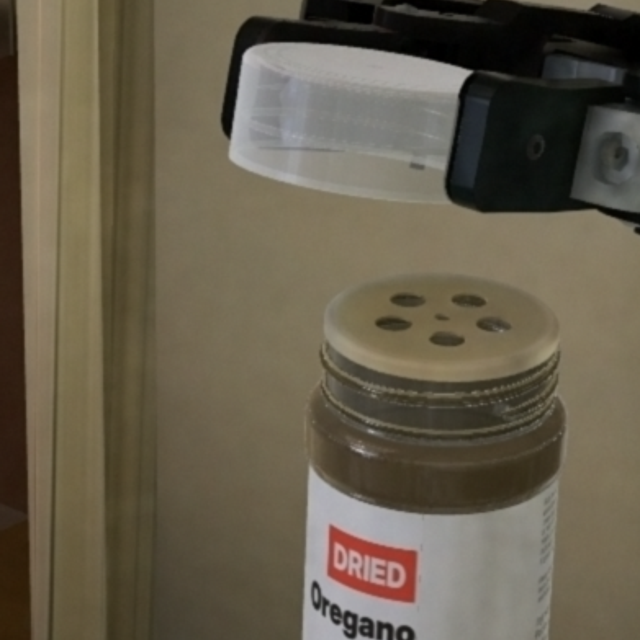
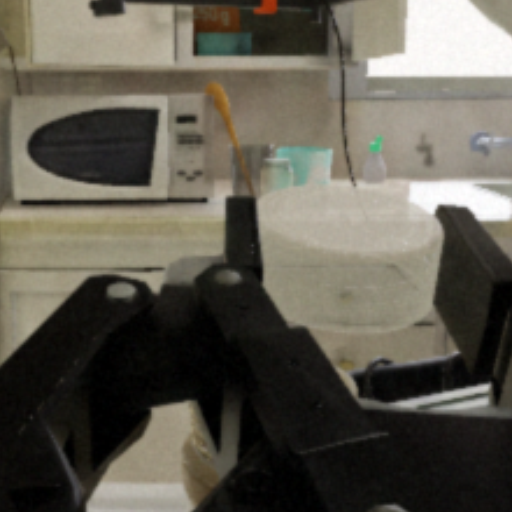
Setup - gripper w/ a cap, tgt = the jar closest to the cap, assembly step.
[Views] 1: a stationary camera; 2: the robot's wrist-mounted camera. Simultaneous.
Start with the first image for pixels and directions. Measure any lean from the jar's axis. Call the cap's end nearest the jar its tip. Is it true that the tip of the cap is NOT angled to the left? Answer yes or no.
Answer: no

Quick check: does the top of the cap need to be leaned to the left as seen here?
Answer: Yes.

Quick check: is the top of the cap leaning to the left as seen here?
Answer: No.

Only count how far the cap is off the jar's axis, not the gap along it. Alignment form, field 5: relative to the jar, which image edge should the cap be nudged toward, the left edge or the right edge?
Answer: Right edge

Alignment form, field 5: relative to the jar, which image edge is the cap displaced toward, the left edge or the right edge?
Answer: Left edge

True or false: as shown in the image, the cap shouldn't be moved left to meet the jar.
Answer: True

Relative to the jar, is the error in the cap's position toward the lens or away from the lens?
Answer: Away from the lens

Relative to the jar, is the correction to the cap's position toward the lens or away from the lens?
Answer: Toward the lens

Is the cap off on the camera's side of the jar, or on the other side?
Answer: the other side

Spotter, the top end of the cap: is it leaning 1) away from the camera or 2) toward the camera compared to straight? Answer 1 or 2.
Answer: 1

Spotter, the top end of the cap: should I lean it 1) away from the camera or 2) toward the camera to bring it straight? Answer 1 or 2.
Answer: 2
